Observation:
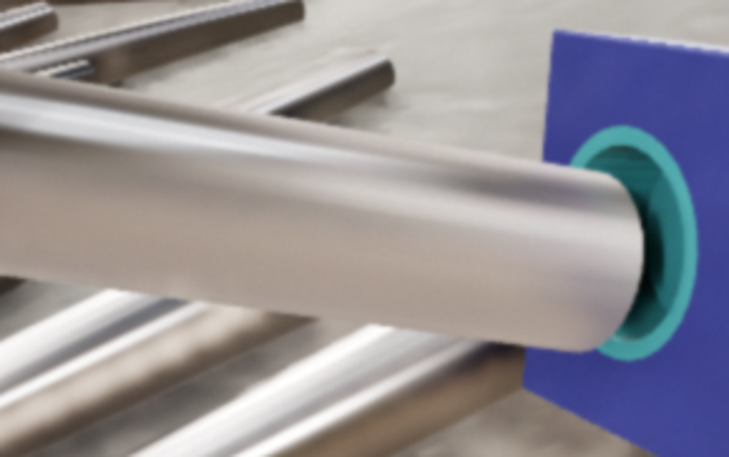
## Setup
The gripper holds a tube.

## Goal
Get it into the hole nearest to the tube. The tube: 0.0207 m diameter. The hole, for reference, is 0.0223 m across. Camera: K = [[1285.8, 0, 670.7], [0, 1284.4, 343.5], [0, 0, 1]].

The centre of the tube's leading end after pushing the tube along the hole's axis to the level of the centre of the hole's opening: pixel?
(603, 261)
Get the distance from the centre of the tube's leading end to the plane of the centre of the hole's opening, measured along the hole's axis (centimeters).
0.27 cm
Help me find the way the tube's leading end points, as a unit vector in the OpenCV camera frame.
[0.73, 0.08, 0.68]
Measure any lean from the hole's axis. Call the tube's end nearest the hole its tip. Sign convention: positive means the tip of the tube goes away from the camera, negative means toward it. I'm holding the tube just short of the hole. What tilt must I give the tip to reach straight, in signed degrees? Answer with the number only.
-2.8
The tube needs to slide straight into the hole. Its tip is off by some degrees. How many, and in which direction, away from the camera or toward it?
2.8 degrees, away from the camera.
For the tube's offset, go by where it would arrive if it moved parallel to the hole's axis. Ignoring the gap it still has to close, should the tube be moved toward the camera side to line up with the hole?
Yes
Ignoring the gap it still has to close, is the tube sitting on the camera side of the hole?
No
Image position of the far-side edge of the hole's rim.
(562, 246)
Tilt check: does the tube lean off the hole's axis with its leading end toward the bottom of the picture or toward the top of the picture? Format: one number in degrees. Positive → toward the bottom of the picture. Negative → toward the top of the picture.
+8.9
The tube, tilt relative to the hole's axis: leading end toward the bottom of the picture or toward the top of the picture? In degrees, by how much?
Down, 8.9°
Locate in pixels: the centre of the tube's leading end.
(585, 262)
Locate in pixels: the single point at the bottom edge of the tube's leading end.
(578, 352)
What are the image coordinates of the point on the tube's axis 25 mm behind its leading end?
(393, 232)
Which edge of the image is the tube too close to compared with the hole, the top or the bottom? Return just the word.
bottom
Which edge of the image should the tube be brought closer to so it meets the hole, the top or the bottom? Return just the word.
top
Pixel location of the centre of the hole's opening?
(620, 244)
